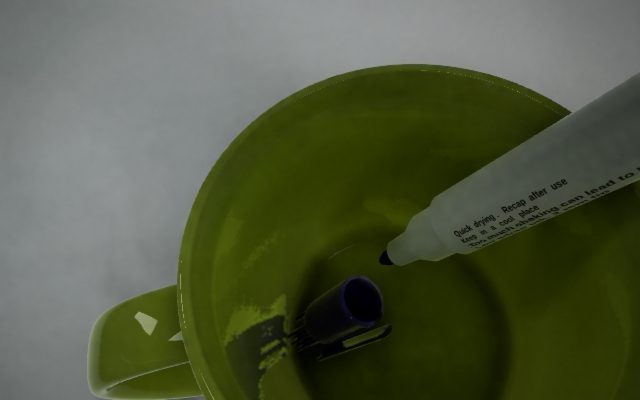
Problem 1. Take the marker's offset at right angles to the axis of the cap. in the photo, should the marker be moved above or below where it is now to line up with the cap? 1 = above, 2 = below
2

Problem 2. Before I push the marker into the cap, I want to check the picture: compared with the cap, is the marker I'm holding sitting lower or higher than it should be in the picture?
higher

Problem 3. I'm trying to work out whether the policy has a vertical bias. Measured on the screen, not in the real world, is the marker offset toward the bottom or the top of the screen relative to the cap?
Top

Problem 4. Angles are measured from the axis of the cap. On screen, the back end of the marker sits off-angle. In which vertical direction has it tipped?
Down

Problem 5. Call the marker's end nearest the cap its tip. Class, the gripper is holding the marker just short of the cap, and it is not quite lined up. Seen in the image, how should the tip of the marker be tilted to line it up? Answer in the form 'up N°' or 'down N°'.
down 4°

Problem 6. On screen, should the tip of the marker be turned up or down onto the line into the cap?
down

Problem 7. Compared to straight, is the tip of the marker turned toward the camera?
No

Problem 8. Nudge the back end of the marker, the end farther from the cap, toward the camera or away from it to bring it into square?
Away from it

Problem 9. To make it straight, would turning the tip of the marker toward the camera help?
Yes

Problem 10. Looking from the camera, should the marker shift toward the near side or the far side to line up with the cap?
Near side
